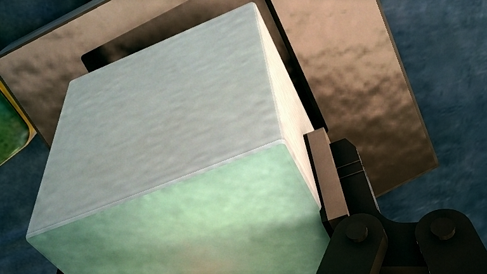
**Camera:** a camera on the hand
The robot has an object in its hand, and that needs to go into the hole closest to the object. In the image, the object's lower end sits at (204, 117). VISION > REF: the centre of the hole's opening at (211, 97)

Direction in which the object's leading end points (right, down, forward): [-0.07, -0.64, 0.77]
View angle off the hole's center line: 18 deg
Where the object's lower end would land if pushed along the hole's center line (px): (200, 101)
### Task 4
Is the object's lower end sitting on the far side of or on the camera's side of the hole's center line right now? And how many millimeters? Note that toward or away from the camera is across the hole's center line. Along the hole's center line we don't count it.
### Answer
Far side, 0.5 mm
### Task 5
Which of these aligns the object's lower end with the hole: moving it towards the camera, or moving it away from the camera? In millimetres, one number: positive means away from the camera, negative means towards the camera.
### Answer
-0.5
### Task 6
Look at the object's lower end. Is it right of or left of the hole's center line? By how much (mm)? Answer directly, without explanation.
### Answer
Left, 4.8 mm
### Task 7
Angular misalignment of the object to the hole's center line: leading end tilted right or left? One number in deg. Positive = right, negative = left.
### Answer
8
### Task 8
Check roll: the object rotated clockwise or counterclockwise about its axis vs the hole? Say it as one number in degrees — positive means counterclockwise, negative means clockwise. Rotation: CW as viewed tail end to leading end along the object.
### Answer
0
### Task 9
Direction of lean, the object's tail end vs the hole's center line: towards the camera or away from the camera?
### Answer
Away
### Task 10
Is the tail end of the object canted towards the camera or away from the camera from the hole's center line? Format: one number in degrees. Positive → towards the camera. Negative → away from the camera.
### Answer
-17
